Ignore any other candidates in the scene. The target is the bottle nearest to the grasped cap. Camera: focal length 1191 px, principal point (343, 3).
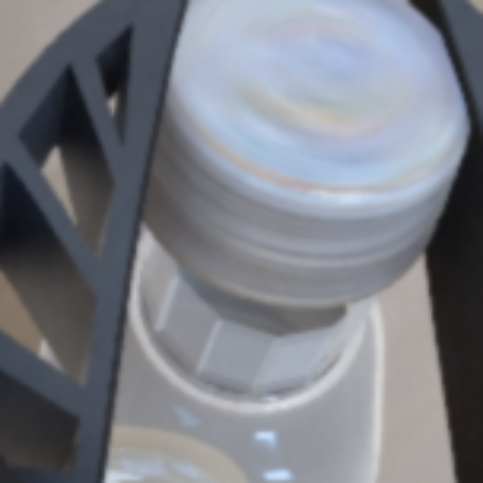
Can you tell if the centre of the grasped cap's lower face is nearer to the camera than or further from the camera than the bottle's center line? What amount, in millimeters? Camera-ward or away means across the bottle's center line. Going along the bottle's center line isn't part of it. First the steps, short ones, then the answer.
Bottom at (283, 174), bottle at (276, 234)
Gap along the axis ≈ 24.4 mm
Pushed straight on, it lands at (246, 264)
Its miss has a component of 39.6 px nearer to the camera
Scale that way ≈ 5.95 px/mm
Offset = 39.6 / 5.95 = 6.7 mm
Answer: 6.7 mm nearer
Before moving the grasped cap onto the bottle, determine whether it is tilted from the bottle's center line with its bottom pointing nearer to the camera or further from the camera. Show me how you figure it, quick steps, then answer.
If it were straight, the grasped cap would be seen about 35° from end-on
It's seen about 40° from end-on
Its top leans 40 - 35 = 5° further from the camera, so its bottom points nearer to the camera
Answer: nearer
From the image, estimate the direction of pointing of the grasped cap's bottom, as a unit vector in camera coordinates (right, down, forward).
[-0.25, 0.71, 0.65]
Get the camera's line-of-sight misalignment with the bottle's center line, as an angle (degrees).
32
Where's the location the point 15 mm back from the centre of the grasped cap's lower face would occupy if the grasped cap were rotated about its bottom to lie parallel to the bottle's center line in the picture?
(311, 108)
